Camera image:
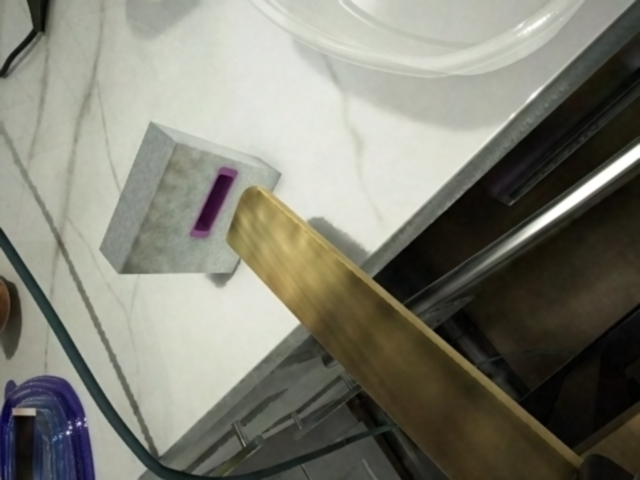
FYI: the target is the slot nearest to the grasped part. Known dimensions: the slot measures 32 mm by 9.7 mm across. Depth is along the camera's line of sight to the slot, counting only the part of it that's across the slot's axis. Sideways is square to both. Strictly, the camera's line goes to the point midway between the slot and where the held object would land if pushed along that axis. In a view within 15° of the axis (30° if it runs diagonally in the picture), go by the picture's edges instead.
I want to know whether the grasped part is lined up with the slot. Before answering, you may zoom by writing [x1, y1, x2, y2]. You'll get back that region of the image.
[50, 80, 370, 400]
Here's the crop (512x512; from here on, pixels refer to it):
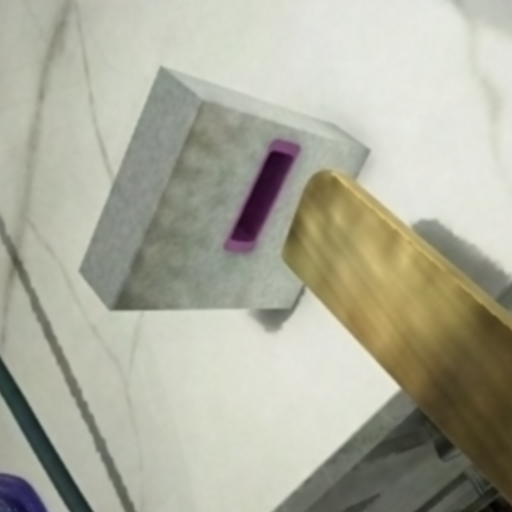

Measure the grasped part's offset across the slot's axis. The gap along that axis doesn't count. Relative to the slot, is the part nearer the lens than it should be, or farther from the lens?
Nearer

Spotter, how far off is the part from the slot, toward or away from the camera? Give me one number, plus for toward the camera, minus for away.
+17.9 mm

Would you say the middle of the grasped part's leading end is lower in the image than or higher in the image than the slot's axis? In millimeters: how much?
higher, 6.0 mm

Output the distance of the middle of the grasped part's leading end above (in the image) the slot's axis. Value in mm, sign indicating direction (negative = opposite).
6.0

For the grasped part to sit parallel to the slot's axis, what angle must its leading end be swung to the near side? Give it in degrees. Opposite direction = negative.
14

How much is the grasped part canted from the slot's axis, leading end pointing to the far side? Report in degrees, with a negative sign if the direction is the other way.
14

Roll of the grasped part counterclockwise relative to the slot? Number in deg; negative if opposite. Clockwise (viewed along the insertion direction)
2
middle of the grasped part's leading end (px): (305, 207)
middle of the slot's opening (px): (261, 198)
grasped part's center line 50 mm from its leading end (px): (401, 305)
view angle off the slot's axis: 46°
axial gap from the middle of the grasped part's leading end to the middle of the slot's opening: 31.0 mm
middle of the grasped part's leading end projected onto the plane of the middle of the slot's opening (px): (241, 154)
